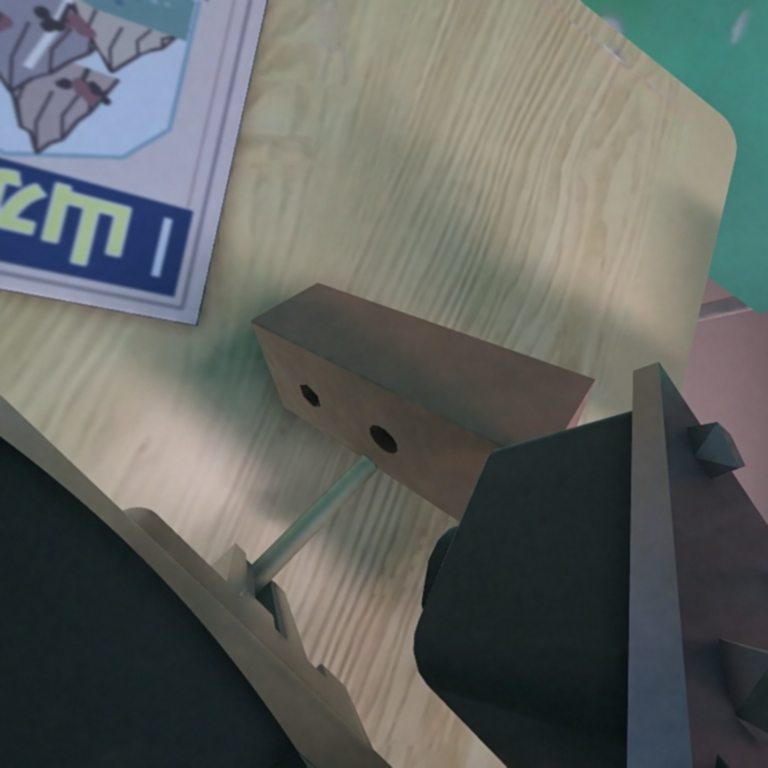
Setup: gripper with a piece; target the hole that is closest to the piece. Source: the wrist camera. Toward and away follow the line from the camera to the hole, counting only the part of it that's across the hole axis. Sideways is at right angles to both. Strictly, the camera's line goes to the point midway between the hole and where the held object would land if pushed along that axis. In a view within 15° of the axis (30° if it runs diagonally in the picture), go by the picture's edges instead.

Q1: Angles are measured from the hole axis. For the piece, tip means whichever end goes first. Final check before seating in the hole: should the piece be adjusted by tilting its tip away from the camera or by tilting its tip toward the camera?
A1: It should be adjusted by tilting its tip 13° away from the camera.
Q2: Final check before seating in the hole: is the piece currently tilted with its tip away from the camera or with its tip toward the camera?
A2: It is tilted with its tip 13° toward the camera.
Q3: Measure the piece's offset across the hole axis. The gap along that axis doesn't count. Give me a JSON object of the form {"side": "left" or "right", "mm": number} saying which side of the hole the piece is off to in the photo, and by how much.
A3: {"side": "right", "mm": 2}
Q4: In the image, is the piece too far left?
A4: No
